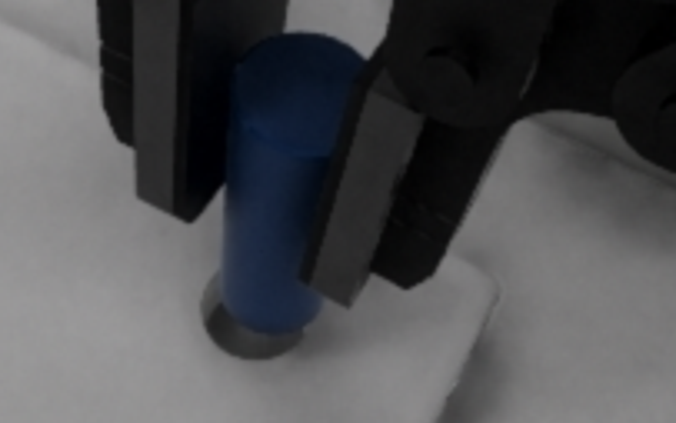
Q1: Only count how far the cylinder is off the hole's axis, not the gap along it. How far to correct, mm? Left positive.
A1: 2.3 mm
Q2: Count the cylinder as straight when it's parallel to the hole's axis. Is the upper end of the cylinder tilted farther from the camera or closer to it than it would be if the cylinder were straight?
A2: farther
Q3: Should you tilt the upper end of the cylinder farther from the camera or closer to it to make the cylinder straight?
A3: closer
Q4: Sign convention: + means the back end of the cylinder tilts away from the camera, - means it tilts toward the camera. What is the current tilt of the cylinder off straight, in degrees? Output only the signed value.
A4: +2.9
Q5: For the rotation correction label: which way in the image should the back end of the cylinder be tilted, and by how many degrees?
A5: Left, 1.8°
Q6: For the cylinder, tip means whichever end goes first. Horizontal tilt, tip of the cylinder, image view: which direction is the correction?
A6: Right
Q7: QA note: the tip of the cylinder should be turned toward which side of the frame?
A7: Right
